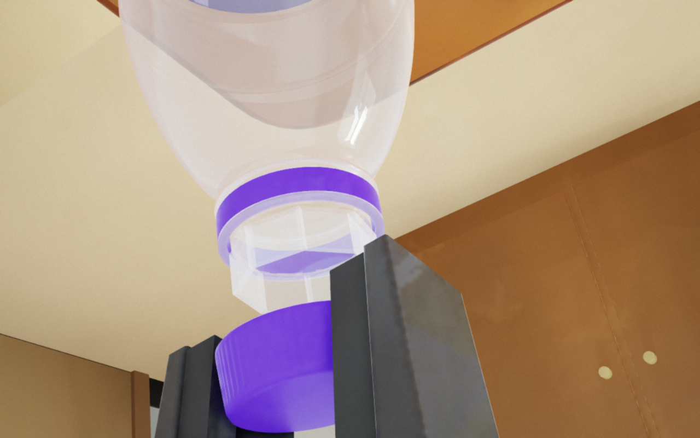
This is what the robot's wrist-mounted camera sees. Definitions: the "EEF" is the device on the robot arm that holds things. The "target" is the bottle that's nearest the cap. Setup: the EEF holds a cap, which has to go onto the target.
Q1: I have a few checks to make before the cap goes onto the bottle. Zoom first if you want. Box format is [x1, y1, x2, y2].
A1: [170, 180, 420, 430]
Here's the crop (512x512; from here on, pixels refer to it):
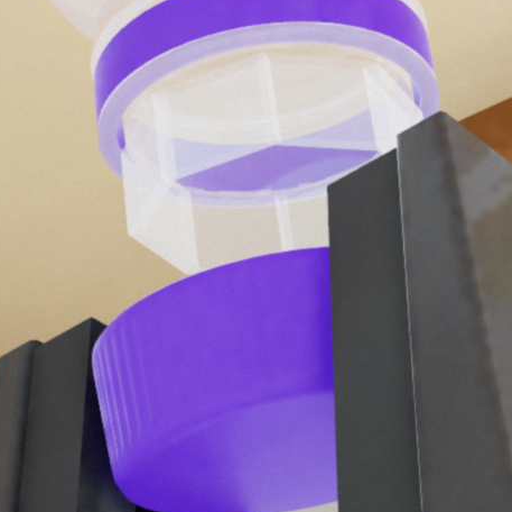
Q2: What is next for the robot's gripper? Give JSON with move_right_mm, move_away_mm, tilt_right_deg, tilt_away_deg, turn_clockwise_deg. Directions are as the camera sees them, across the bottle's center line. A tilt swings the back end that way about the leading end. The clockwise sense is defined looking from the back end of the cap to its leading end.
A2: {"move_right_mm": 1.9, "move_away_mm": -5.0, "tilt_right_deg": -3, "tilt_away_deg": -1, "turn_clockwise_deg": 0}
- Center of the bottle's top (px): (283,212)
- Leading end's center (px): (278,329)
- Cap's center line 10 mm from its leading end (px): (298,437)
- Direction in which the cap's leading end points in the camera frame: [-0.20, -0.85, 0.49]
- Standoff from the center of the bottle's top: 8.8 mm
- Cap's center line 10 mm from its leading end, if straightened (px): (292,437)
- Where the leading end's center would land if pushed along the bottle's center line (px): (265,239)
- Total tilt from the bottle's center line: 3.0 deg
